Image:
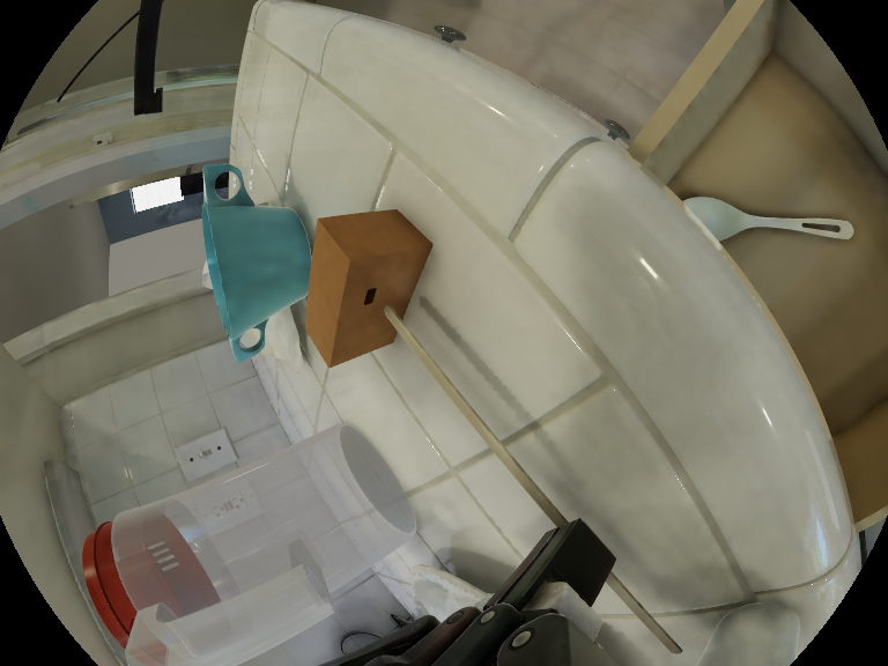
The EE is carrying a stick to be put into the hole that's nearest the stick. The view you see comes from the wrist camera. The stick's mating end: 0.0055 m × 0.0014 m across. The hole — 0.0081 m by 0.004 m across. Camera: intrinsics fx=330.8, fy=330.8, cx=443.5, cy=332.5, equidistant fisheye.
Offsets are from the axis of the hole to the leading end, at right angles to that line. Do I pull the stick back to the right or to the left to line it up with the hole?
left
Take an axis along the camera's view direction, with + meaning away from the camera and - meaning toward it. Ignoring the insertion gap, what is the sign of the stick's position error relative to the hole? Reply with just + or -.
+
